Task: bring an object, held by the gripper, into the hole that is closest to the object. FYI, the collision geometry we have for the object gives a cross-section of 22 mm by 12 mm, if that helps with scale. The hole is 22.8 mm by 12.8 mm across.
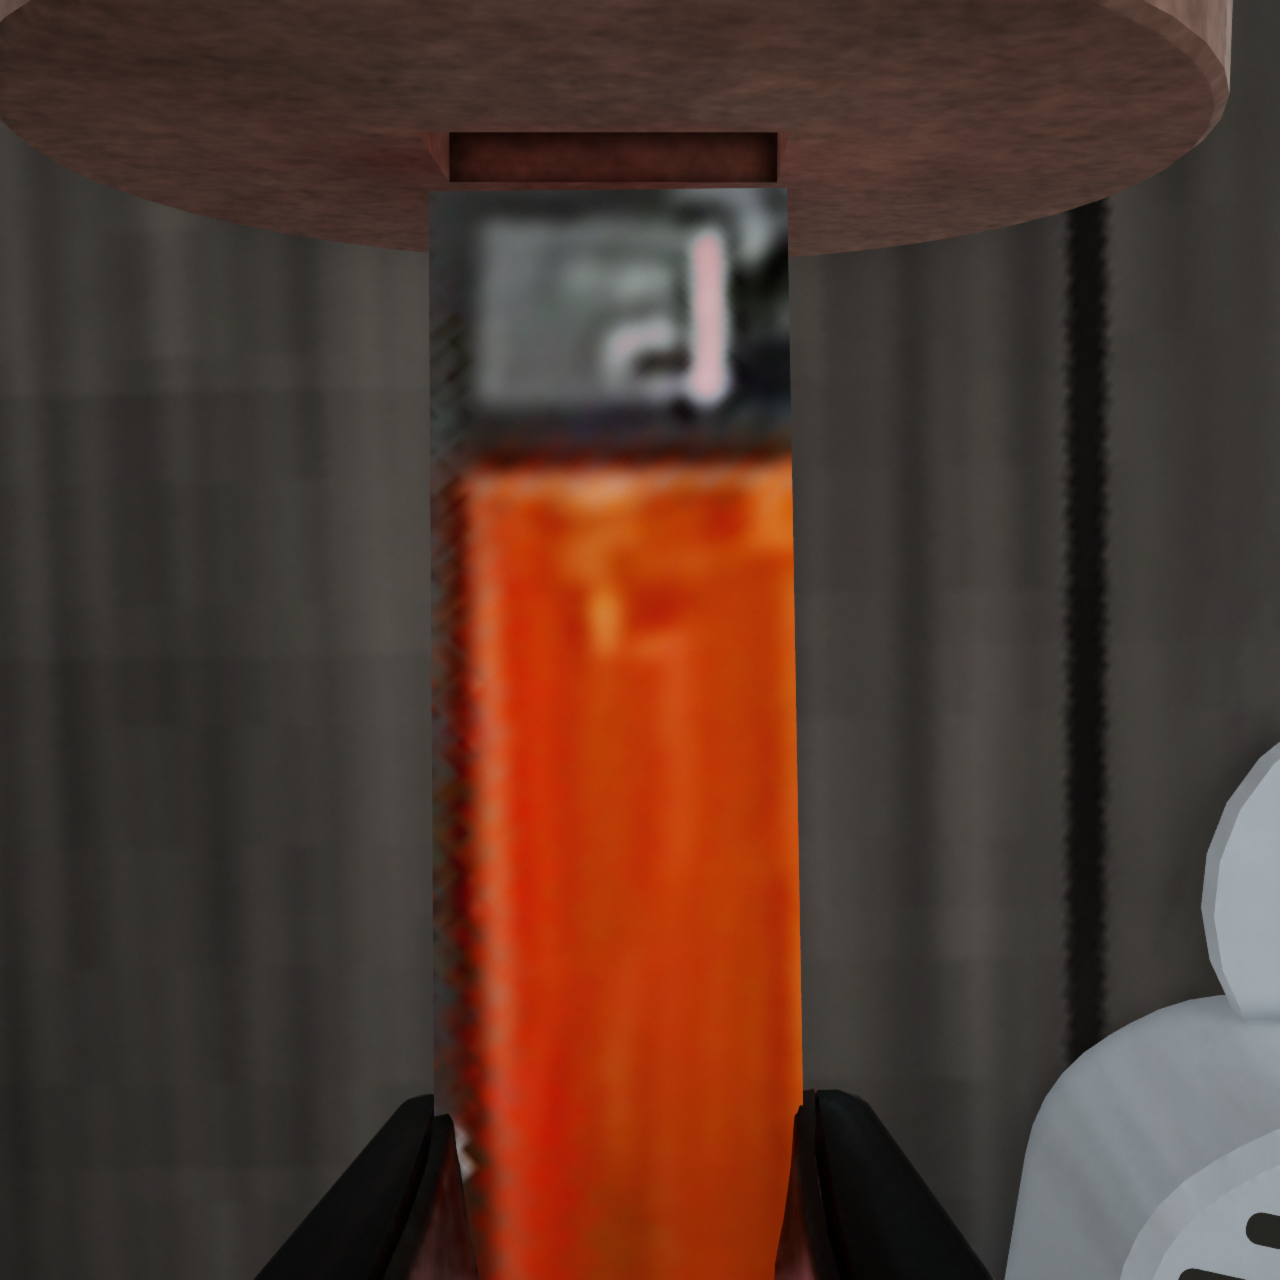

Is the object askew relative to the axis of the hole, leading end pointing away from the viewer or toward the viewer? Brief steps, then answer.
Leading end at (609, 221)
50 mm back along its center line: (618, 993)
If it were straight, that would be at (604, 971)
The difference has a component of 27.4 px toward the viewer
At about 4.6 px/mm, that's 27.4 / 4.6 = 6.0 mm
Its back end leans asin(6.0 / 50) = 7° that way, so its leading end points away from the viewer
Answer: Away

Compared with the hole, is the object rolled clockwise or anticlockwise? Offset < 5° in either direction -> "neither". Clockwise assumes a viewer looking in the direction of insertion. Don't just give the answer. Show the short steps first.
Across its leading end, its midline runs from (441, 223) to (777, 220)
Matched to the hole, that would run from (442, 225) to (777, 218)
So it's rolled about 2° clockwise
Answer: neither

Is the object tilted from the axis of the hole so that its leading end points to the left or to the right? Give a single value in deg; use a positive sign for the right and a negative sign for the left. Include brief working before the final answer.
Leading end at (609, 221)
50 mm back along its center line: (618, 993)
If it were straight, that would be at (604, 971)
The difference has a component of 13.8 px to the right
At about 15.19 px/mm, that's 13.8 / 15.19 = 0.9 mm
Its back end leans asin(0.9 / 50) = 1° that way, so its leading end points to the left
Answer: -1
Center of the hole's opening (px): (607, 158)
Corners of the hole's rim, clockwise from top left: (416, 132), (790, 132), (776, 182), (449, 182)
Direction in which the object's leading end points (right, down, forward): [-0.01, -1.00, 0.05]
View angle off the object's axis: 71°
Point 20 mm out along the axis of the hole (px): (605, 466)
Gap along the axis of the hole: 4.1 mm
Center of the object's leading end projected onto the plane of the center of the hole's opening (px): (609, 158)
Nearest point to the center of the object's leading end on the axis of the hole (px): (607, 222)
